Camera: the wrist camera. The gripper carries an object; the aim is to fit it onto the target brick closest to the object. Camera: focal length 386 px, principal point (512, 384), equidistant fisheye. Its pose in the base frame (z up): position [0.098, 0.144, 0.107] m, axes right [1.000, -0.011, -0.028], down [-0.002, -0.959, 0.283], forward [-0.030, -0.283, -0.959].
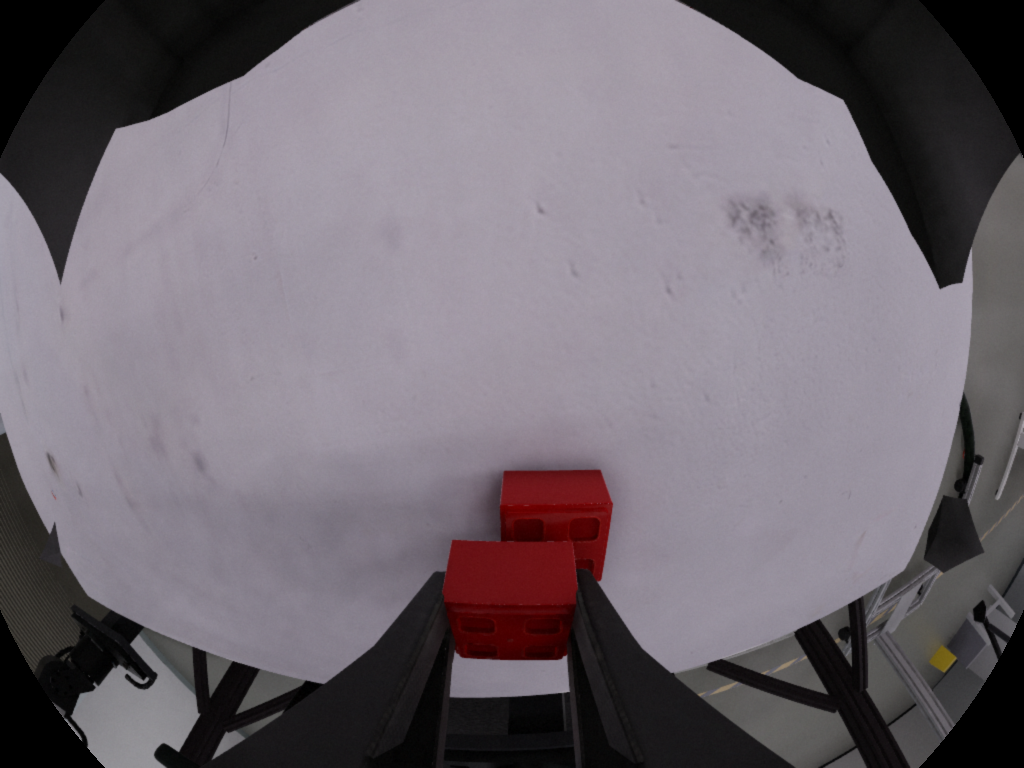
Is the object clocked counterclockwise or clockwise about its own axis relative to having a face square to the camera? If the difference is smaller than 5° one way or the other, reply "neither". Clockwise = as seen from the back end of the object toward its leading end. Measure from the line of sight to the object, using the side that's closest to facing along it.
neither
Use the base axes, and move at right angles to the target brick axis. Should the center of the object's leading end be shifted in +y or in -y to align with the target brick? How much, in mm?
+y, 4.5 mm
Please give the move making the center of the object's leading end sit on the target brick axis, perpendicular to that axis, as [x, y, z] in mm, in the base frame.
[12.1, 4.5, 0.0]
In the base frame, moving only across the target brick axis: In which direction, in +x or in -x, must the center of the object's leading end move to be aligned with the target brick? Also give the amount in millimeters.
+x, 12.1 mm
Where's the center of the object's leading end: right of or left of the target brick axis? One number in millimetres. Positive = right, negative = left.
-12.2
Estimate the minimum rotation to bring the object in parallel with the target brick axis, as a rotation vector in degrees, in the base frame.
[-10, 0, 0]
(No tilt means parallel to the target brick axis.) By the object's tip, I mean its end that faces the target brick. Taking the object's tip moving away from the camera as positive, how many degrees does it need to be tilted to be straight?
10.3°
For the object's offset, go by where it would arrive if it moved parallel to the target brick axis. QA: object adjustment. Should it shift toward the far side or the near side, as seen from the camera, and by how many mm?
Near side, 4.0 mm
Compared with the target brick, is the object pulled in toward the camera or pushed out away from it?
Pushed out
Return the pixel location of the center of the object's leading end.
(512, 575)
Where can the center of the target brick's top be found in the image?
(555, 551)
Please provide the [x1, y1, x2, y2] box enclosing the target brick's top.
[504, 510, 610, 585]
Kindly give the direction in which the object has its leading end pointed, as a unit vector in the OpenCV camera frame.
[0.03, -0.45, 0.89]
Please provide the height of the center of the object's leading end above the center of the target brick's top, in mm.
5.3 mm
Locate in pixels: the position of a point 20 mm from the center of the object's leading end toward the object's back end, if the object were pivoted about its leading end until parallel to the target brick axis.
(510, 630)
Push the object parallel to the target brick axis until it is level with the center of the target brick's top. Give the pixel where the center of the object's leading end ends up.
(513, 562)
